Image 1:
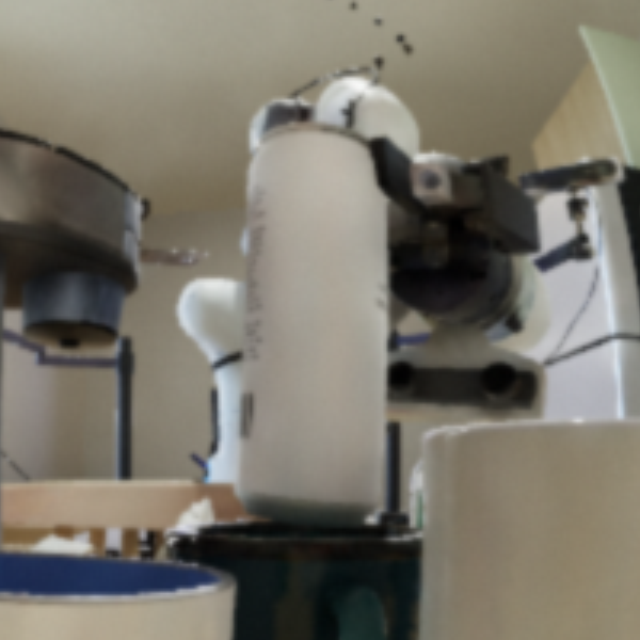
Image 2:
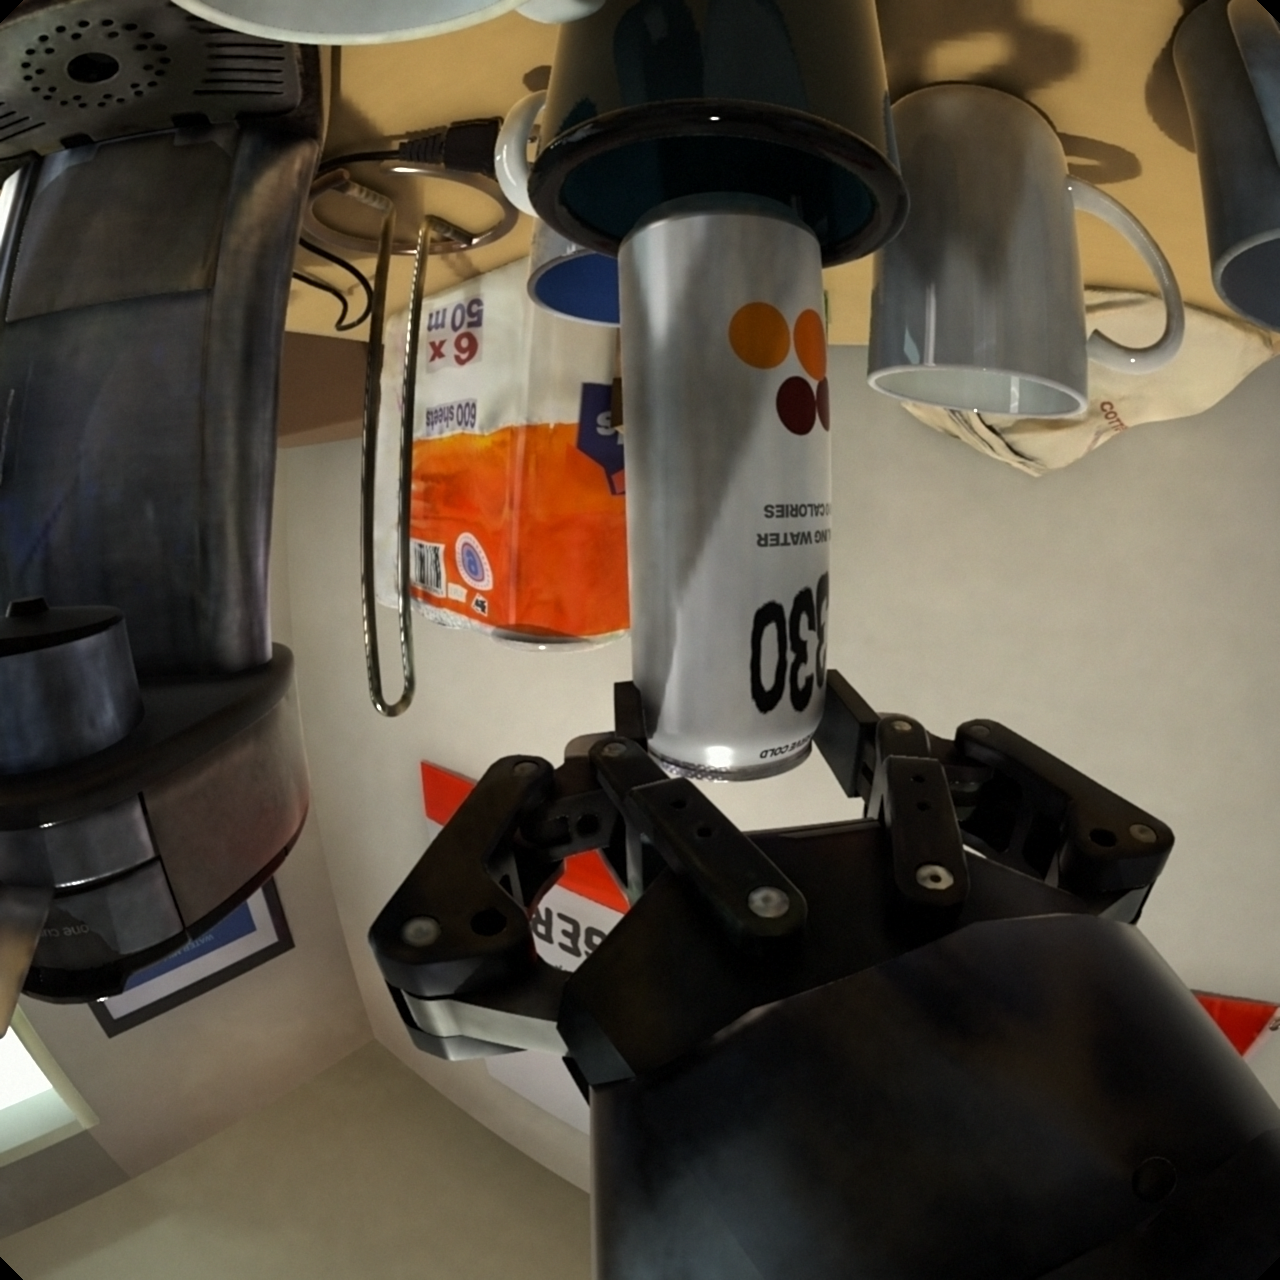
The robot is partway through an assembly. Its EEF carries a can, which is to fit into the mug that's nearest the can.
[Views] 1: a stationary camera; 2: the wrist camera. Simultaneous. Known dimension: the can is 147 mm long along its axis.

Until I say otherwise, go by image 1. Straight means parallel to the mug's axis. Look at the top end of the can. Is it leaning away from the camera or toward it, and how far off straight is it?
Toward the camera, 2 degrees

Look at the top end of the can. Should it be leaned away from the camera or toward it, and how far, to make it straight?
Away from the camera, 2 degrees

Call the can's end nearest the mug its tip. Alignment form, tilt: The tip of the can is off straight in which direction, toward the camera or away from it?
The tip is off straight by 2° away from the camera.

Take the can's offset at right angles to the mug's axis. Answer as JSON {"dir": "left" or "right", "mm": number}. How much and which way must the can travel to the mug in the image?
{"dir": "left", "mm": 0.7}

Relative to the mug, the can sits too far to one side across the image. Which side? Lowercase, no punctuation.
right

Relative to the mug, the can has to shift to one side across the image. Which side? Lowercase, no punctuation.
left

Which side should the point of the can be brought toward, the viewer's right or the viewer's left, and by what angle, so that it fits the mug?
The viewer's right, 5°

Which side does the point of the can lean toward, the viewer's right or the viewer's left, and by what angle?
The viewer's left, 5°
